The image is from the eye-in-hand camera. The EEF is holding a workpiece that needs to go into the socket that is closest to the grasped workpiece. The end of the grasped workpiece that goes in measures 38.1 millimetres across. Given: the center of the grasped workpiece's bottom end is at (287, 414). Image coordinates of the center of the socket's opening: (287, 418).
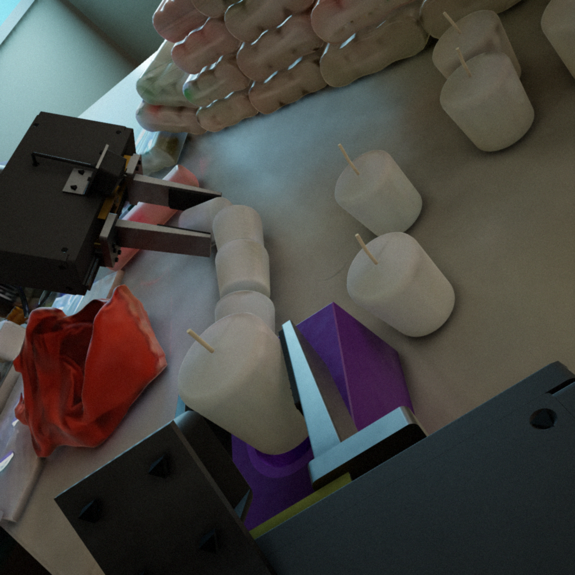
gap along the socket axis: 6.2 mm
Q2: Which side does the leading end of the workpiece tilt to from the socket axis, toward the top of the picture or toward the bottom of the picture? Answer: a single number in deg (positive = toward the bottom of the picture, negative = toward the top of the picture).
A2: 9
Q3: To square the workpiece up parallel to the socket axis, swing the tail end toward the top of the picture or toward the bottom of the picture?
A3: down
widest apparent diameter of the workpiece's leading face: 89 px
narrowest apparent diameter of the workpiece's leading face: 59 px
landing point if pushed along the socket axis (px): (298, 420)
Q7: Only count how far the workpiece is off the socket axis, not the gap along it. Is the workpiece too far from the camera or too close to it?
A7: Too close to the camera, by 6.3 mm.
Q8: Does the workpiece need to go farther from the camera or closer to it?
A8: Farther from the camera, by 6.3 mm.
